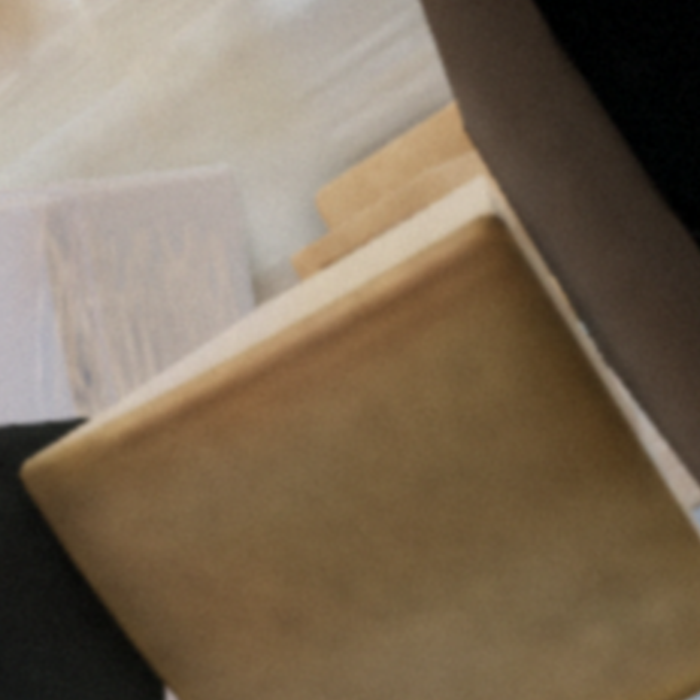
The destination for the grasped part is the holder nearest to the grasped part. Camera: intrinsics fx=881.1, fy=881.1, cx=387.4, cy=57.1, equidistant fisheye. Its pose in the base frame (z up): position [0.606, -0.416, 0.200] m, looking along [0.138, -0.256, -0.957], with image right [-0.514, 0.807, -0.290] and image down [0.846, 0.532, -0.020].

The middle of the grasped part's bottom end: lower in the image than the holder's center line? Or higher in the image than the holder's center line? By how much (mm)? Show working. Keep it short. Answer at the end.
Leading end at (440, 356), holder at (403, 292)
Gap along the axis ≈ 11.1 mm
Pushed straight on, it lands at (455, 337)
Its miss has a component of 41.2 px toward the bottom of the picture
Scale that way ≈ 5.65 px/mm
Offset = 41.2 / 5.65 = 7.3 mm
Answer: Lower, 7.3 mm
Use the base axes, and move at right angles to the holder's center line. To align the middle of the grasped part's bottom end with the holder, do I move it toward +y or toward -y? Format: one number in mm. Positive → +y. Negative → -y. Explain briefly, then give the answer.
Move to the right ≈ -9.1 mm, along [-0.54, 0.84, 0.00]
Move toward the bottom of the picture ≈ -7.3 mm, along [0.84, 0.54, 0.00]
y: -9.1 × 0.84 + -7.3 × 0.54 = -11.6 mm
Answer: -11.6
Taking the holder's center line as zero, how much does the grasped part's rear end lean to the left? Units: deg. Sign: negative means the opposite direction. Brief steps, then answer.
Leading end at (440, 356)
50 mm back along its center line: (418, 468)
If it were straight, that would be at (327, 495)
The difference has a component of 89.6 px to the right
At about 9.38 px/mm, that's 89.6 / 9.38 = 9.6 mm
Its rear end leans asin(9.6 / 50) = 11° that way, so its leading end points to the left
Answer: -11
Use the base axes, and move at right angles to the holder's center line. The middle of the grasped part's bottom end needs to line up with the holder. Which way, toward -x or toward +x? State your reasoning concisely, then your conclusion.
Move to the right ≈ -9.1 mm, along [-0.54, 0.84, 0.00]
Move toward the bottom of the picture ≈ -7.3 mm, along [0.84, 0.54, 0.00]
x: -9.1 × -0.54 + -7.3 × 0.84 = -1.2 mm
Answer: -x
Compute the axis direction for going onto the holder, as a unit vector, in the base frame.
[0.00, 0.00, -1.00]
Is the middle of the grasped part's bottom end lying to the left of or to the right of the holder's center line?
Right
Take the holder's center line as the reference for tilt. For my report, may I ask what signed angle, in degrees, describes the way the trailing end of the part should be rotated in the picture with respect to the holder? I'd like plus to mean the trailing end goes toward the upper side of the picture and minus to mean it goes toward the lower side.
-5°
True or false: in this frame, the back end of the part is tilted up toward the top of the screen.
True
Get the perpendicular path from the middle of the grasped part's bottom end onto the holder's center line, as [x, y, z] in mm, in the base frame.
[-1.3, -11.6, 0.0]
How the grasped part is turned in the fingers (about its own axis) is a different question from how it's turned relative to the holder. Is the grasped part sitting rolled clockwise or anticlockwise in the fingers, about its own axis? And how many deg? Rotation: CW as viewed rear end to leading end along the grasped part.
0°
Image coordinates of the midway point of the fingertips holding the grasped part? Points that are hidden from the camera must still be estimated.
(263, 293)
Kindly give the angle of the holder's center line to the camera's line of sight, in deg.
21°
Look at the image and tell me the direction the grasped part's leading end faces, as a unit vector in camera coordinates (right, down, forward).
[0.10, 0.10, 0.99]
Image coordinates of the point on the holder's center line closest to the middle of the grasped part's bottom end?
(384, 308)
